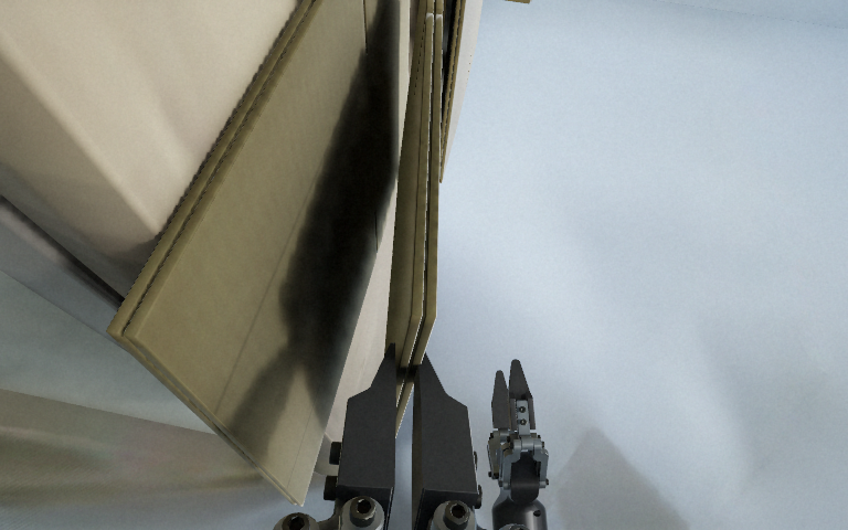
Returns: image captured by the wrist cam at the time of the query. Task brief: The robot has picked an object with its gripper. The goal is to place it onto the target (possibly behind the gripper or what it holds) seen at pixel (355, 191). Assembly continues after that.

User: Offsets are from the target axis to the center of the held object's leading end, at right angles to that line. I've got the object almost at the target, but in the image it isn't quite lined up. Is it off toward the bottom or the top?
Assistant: bottom
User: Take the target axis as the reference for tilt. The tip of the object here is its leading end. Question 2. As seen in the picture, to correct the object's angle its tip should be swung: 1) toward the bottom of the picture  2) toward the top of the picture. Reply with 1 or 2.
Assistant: 2
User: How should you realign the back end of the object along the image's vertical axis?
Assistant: Tilt it down
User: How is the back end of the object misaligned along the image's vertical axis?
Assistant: Tilted up
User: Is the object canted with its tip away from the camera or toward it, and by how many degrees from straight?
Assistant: Tip toward the camera, 9.4°
